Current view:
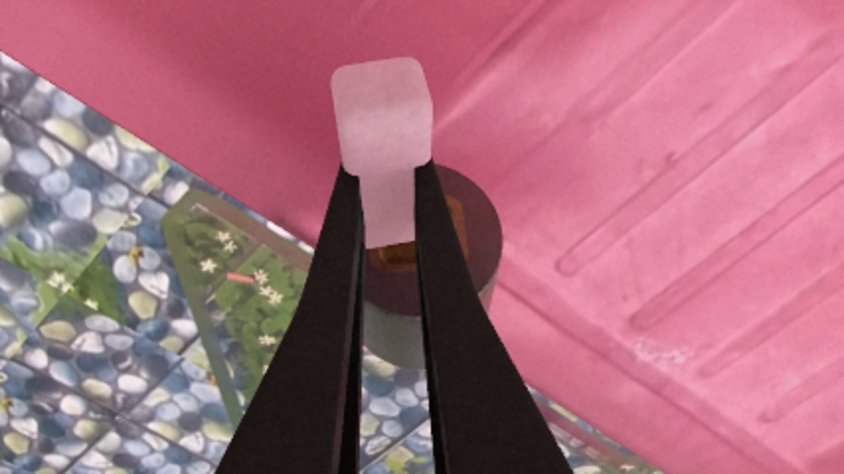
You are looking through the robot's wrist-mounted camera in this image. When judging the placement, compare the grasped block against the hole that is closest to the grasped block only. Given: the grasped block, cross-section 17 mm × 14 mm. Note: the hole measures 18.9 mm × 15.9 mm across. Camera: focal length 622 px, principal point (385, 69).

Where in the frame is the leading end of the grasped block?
(388, 221)

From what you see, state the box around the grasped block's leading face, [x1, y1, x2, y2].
[350, 191, 427, 253]

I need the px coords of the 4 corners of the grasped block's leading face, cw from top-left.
(350, 203), (416, 191), (427, 240), (358, 253)

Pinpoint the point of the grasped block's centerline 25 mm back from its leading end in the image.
(384, 162)

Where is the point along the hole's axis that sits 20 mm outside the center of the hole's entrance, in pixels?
(417, 188)

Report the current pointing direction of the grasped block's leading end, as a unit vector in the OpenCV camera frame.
[0.03, 0.67, 0.74]

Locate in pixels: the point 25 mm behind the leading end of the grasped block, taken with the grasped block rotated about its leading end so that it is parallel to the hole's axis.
(384, 161)

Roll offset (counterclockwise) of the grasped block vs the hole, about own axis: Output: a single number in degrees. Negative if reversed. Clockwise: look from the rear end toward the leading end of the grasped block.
9

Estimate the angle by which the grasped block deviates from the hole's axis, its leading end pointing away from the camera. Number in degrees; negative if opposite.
0

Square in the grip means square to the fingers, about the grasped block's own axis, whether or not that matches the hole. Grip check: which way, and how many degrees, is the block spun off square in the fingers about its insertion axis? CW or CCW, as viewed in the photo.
CCW 9°

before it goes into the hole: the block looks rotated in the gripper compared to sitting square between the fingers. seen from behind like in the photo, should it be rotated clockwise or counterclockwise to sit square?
clockwise

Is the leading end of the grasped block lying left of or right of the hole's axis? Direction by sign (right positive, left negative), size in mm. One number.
-6.8

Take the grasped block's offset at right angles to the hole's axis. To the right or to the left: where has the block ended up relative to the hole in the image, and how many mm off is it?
To the left, 6.8 mm

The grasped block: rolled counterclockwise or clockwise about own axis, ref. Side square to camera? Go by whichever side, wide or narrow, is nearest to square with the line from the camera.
Counterclockwise

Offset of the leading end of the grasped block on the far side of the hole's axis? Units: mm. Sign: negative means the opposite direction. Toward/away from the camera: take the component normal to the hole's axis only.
-0.6
